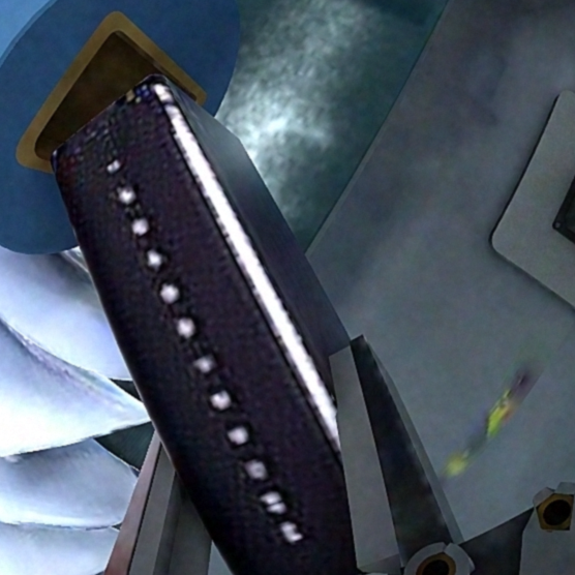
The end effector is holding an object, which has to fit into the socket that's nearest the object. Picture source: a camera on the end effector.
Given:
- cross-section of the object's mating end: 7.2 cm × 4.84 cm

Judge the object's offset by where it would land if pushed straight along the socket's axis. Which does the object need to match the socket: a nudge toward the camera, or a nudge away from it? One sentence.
It needs a nudge toward the camera.
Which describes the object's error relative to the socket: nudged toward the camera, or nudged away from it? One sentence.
It's nudged away from the camera.
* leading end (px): [152, 145]
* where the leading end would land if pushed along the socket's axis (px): [128, 125]
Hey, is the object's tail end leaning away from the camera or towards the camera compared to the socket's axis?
towards
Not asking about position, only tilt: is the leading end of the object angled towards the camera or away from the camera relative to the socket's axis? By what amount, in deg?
away, 4°
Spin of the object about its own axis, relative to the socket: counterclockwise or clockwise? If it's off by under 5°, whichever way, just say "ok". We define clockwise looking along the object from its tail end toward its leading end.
ok
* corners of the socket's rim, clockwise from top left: [116, 26], [199, 98], [134, 186], [26, 154]
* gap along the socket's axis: 14.0 mm
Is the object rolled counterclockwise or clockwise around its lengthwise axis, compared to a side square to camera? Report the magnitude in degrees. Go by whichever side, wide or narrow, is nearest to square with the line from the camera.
counterclockwise, 20°
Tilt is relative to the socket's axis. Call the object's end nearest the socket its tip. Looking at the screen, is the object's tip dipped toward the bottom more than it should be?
No
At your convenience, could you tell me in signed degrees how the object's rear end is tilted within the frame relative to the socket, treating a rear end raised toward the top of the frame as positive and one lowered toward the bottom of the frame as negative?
-22°
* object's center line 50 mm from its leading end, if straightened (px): [256, 229]
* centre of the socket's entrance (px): [126, 121]
